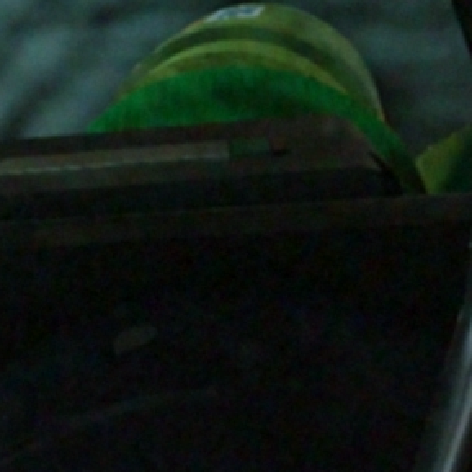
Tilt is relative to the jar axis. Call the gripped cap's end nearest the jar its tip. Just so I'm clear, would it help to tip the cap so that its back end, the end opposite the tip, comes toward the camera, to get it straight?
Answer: Yes

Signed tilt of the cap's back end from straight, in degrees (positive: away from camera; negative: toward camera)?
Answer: +14°

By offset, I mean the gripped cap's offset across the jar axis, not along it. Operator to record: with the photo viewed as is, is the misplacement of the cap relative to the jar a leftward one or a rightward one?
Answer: Rightward

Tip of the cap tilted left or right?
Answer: Left
